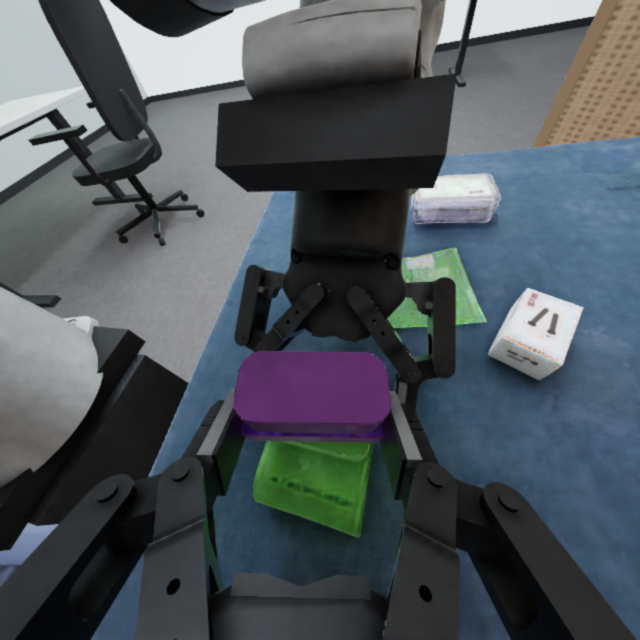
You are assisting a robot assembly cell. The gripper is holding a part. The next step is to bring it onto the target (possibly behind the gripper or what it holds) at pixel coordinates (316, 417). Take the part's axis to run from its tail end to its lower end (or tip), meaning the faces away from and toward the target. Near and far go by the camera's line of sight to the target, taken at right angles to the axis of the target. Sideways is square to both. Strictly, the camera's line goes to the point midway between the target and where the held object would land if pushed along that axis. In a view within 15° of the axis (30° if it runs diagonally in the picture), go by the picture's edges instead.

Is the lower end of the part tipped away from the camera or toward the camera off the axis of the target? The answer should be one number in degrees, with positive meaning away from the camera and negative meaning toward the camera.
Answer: 7.2
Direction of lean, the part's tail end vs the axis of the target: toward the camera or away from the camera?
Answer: toward
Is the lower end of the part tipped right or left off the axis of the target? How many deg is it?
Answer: left, 5.5°
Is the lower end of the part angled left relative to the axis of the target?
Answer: yes
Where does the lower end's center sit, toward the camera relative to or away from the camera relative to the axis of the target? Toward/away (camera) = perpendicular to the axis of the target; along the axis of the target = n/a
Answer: away
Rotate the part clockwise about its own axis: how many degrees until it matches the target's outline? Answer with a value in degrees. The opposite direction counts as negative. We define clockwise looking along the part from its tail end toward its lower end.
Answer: 13.5
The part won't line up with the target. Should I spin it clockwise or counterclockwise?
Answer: Spin it 13.5° clockwise.
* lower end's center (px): x=314, y=409
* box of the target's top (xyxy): [264, 386, 373, 456]
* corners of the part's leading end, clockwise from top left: x=258, y=379, x=371, y=381, x=376, y=443, x=249, y=440
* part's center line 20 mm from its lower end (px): x=313, y=399
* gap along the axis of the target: 7 mm
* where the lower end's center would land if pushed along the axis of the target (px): x=316, y=412
